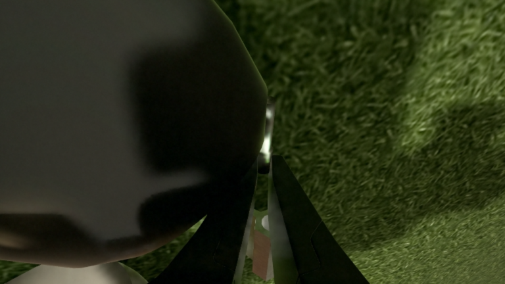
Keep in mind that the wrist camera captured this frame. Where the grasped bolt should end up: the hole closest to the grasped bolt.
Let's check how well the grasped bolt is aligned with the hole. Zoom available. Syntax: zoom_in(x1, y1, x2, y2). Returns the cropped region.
zoom_in(180, 80, 370, 270)
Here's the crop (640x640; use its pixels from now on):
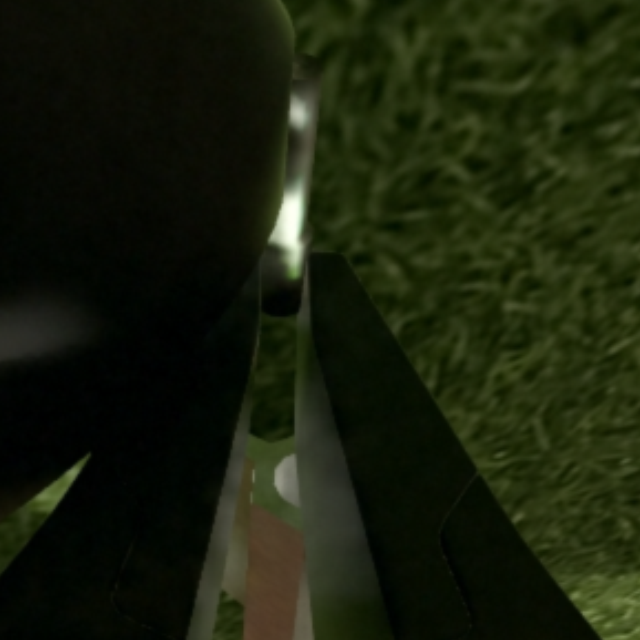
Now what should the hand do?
Shift the grasped bolt 5 mm to the right and 3 mm toward the viewer. Then slide it straight in.
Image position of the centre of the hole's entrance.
(307, 479)
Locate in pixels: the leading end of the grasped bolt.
(279, 297)
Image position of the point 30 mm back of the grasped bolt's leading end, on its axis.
(299, 75)
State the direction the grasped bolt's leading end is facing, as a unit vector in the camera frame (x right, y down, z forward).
[-0.04, 0.75, 0.67]
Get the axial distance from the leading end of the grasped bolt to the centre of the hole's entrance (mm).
29 mm
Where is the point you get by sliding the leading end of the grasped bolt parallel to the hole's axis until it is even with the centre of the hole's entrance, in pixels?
(268, 456)
